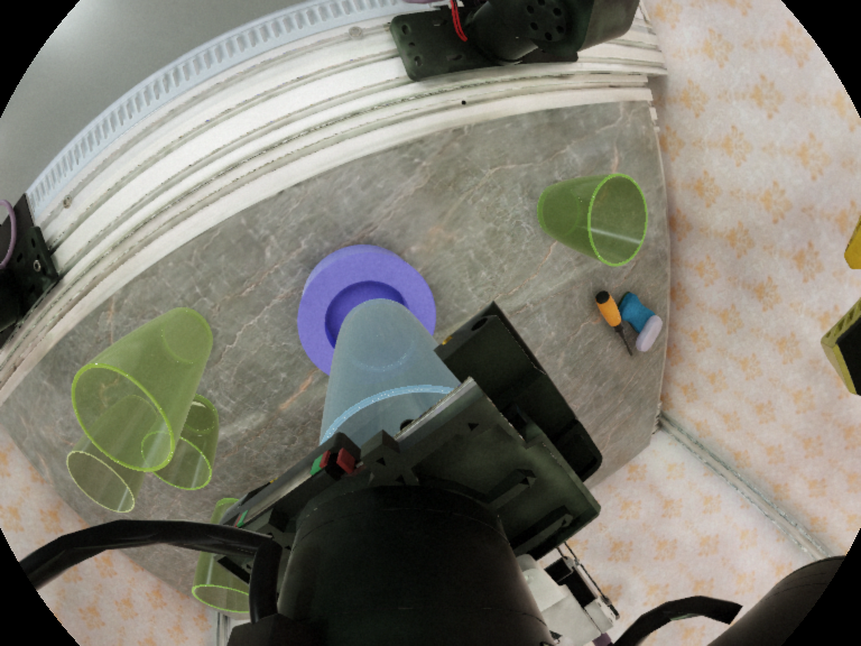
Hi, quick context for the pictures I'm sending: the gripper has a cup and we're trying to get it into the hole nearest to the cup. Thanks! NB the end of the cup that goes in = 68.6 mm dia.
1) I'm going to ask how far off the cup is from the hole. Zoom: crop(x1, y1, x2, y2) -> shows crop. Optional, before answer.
crop(240, 200, 470, 430)
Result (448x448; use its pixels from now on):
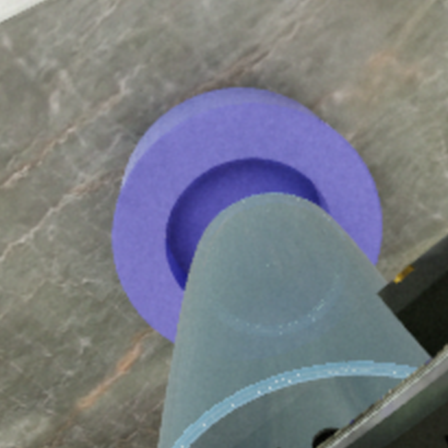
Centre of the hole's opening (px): (250, 241)
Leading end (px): (271, 266)
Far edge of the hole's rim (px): (277, 312)
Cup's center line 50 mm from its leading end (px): (286, 325)
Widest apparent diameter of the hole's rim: 170 px
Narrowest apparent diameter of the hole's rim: 158 px
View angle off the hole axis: 22°
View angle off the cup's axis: 25°
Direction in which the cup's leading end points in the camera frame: [-0.24, -0.37, 0.90]
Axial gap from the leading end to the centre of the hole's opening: 4 mm
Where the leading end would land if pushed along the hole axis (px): (270, 262)
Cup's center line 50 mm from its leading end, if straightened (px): (294, 323)
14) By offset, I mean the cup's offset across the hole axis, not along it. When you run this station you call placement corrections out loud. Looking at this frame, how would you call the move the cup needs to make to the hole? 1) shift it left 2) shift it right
1
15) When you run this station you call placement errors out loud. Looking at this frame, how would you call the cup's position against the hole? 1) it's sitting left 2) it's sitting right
2
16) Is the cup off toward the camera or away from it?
away
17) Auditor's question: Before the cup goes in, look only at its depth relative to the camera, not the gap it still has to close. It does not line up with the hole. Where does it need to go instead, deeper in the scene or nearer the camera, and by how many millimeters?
Nearer the camera, 12 mm
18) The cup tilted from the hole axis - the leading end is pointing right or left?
Right
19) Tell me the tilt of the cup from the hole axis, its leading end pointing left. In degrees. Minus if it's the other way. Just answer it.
-3
